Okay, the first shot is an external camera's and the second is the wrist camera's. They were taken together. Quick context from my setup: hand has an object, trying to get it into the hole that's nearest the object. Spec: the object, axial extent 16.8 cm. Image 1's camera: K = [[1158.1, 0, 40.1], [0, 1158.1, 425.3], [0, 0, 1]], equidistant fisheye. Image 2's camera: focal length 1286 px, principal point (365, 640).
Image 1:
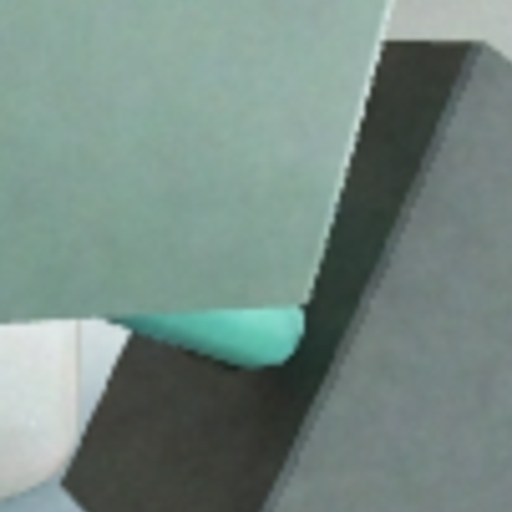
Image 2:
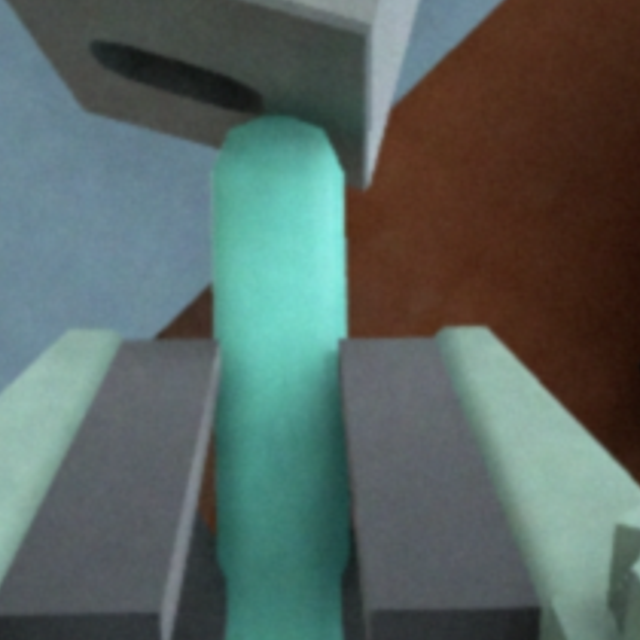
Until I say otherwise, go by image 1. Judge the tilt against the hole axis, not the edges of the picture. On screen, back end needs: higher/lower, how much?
Higher, 2°

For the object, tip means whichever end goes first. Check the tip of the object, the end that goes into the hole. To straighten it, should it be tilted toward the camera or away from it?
Toward the camera

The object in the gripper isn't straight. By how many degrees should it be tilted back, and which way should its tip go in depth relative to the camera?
16°, tip toward the camera

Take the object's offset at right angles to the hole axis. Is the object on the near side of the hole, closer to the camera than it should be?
Yes

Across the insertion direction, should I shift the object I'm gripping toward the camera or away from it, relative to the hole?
I should shift it away from the camera.

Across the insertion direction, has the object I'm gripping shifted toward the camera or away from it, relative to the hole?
It has shifted toward the camera.
